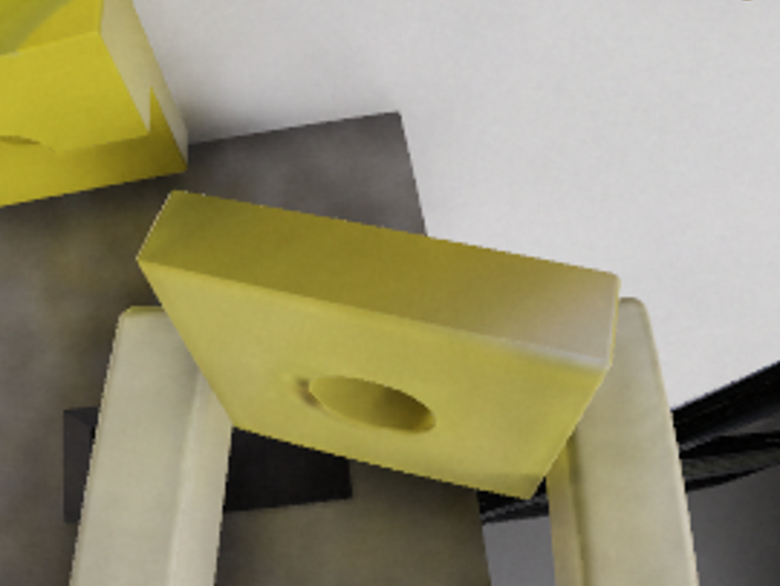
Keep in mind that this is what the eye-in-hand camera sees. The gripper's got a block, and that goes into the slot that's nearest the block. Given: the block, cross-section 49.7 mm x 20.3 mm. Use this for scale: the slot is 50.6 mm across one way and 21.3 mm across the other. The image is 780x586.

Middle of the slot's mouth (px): [197, 453]
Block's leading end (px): [394, 409]
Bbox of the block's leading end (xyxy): [232, 323, 552, 501]
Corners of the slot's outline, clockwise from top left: [63, 409], [337, 376], [353, 498], [64, 523]
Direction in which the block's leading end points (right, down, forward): [0.12, 0.55, 0.82]
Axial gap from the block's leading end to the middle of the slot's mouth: 2.8 mm
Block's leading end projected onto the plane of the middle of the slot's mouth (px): [394, 413]
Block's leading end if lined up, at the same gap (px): [193, 450]
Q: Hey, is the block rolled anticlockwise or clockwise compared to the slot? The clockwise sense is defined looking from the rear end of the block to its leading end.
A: Clockwise
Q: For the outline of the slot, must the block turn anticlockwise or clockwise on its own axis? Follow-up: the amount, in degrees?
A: Anticlockwise, 23 deg
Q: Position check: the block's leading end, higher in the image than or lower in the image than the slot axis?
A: Higher
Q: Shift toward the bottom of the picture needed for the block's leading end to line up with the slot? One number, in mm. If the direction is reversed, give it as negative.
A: 6.3
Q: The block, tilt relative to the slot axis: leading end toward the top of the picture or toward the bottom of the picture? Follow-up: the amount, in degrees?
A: Down, 7 deg
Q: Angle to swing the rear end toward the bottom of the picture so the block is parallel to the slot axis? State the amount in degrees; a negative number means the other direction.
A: 7
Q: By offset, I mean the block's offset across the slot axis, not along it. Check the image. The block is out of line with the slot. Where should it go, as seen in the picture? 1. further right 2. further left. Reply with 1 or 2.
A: 2
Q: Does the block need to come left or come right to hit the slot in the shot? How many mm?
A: Left, 33.4 mm
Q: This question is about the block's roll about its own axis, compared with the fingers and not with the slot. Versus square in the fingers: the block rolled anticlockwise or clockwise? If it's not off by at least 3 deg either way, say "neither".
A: Clockwise
